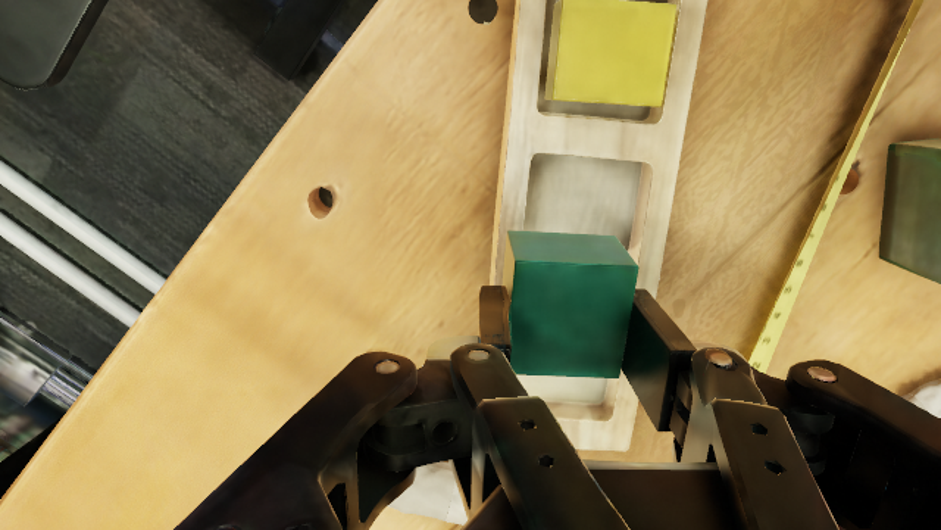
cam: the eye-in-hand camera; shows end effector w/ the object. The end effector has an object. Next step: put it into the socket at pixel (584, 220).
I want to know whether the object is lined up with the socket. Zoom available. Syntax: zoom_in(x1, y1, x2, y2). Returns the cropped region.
zoom_in(370, 40, 790, 460)
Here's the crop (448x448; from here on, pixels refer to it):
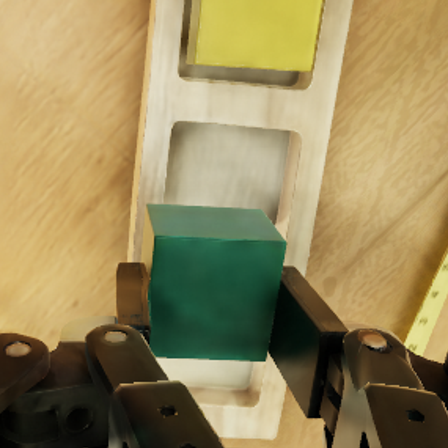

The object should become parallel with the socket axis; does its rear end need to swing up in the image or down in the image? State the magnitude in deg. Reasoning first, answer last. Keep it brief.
Leading end at (197, 262)
20 mm back along its center line: (210, 295)
If it were straight, that would be at (208, 287)
The difference has a component of 8.4 px down in the image
At about 3.75 px/mm, that's 8.4 / 3.75 = 2.2 mm
Its rear end leans asin(2.2 / 20) = 6° that way, so its leading end points up in the image
=> up, 6°

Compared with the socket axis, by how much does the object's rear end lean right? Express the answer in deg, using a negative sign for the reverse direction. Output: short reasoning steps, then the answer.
Leading end at (197, 262)
20 mm back along its center line: (210, 295)
If it were straight, that would be at (208, 287)
The difference has a component of 2.3 px right
At about 3.99 px/mm, that's 2.3 / 3.99 = 0.6 mm
Its rear end leans asin(0.6 / 20) = 2° that way, so its leading end points left
=> 2

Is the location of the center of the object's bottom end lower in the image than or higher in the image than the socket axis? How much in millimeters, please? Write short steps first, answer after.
Leading end at (197, 262), socket at (228, 193)
Gap along the axis ≈ 14.3 mm
Pushed straight in, it lands at (191, 247)
Its miss has a component of 54.6 px down in the image
Scale that way ≈ 3.26 px/mm
Offset = 54.6 / 3.26 = 16.7 mm
=> lower, 16.7 mm

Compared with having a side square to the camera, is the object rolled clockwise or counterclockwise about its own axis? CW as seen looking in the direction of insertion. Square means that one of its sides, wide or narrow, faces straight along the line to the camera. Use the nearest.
clockwise

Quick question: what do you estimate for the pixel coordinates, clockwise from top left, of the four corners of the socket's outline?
(171, 119), (304, 131), (282, 261), (157, 251)

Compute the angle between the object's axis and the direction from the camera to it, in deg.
26°

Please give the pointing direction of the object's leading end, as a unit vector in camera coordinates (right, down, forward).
[-0.03, -0.38, 0.92]

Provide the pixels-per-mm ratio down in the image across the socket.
3.3

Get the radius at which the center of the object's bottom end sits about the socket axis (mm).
19.8 mm

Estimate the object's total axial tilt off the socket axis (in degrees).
7°
